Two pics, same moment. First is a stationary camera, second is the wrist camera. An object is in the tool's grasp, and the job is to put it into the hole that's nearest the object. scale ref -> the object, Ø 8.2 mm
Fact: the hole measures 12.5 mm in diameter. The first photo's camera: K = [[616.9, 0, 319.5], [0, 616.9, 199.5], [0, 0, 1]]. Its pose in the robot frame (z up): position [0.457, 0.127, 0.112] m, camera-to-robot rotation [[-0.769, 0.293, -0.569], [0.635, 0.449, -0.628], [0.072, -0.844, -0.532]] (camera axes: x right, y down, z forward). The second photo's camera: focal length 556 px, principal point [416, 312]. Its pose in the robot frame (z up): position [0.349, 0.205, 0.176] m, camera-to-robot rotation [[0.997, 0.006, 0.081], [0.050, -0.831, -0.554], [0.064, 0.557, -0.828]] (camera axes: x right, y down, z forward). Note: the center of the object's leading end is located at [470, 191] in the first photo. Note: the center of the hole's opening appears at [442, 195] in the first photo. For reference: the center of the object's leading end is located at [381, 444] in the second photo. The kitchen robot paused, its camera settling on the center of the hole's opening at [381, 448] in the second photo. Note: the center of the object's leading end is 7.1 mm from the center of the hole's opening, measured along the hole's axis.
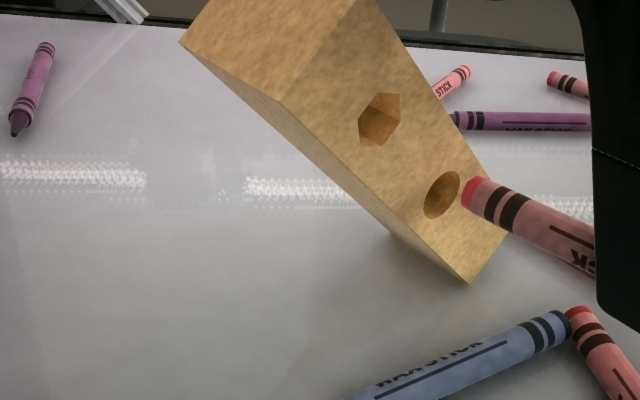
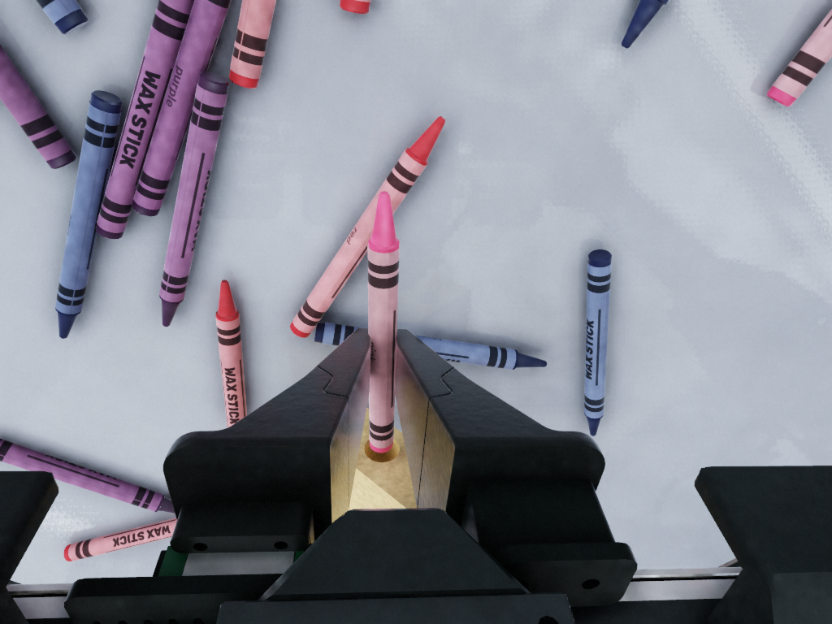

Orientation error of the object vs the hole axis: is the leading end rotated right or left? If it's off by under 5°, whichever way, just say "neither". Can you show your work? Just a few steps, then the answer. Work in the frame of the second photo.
Leading end at [381, 444]
50 mm back along its center line: [382, 330]
If it were straight, that would be at [384, 325]
The difference has a component of 1.1 px left
At about 3.45 px/mm, that's 1.1 / 3.45 = 0.3 mm
Its tail end leans asin(0.3 / 50) = 0° that way
So: neither
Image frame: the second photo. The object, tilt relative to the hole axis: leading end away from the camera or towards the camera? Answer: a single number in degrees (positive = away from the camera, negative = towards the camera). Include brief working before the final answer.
If it were straight, the object would be seen about 43° from end-on
It's seen about 40° from end-on
Its tail end leans 43 - 40 = 3° towards the camera, so its leading end points away from the camera
So: 3
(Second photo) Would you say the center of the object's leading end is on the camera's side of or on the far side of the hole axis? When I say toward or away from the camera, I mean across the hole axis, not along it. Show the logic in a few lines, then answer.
The second photo: leading end at [381, 444], hole at [381, 448]
The first photo: leading end at [470, 191], hole at [442, 195]
Let g be the gap along the axis, d the offset away from the second photo's camera, and s the offset to the right in the second photo
s ≈ -0.2 mm
In the second photo it looks 1.4 mm out along the axis: 0.67 g + 0.74 d = 1.4
In the first photo it looks -4.0 mm across the axis (down is positive): 0.83 d + 0.55 s = -4.0
Solving: g = 7.3 mm, d = -4.7 mm
So: camera's side
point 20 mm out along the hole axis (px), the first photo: [513, 236]
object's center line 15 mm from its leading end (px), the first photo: [529, 219]
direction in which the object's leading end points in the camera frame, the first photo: [-0.64, -0.40, 0.65]
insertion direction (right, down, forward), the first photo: [-0.64, -0.45, 0.63]
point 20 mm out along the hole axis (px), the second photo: [382, 407]
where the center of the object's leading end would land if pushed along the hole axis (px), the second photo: [381, 458]
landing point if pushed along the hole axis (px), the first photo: [446, 177]
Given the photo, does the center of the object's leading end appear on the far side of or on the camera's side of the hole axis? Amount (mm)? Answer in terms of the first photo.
2.3 mm to the camera's side
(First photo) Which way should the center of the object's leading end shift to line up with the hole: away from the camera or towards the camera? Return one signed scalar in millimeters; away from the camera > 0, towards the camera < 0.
2.3
